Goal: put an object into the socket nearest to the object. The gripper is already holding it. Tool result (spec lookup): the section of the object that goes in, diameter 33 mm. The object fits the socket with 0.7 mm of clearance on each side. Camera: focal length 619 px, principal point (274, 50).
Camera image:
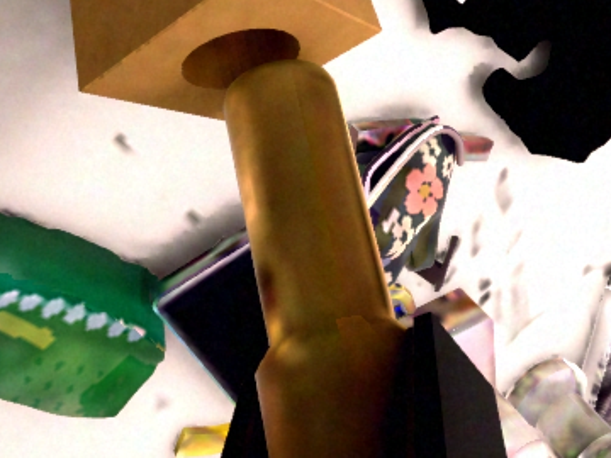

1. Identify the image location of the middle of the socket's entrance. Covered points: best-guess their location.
(241, 60)
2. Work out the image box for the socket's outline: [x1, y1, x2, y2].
[181, 28, 300, 89]
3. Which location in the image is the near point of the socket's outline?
(232, 32)
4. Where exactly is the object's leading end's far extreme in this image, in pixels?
(284, 121)
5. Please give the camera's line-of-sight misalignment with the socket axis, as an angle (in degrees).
63
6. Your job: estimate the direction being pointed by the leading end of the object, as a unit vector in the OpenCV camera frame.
[-0.17, -0.78, 0.61]
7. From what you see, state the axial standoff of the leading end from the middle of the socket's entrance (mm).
9.0
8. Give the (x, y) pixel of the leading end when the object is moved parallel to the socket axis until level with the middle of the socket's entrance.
(271, 65)
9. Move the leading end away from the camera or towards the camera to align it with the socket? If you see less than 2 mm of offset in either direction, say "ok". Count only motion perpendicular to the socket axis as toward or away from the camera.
towards
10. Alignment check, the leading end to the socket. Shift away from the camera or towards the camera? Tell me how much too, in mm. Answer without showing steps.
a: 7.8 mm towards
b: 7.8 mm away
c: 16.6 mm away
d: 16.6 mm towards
a
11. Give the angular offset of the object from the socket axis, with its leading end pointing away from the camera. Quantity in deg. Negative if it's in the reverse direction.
10
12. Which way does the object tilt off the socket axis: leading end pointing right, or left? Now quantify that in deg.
3 degrees right
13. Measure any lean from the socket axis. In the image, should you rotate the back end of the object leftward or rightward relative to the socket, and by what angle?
Rightward, 3°
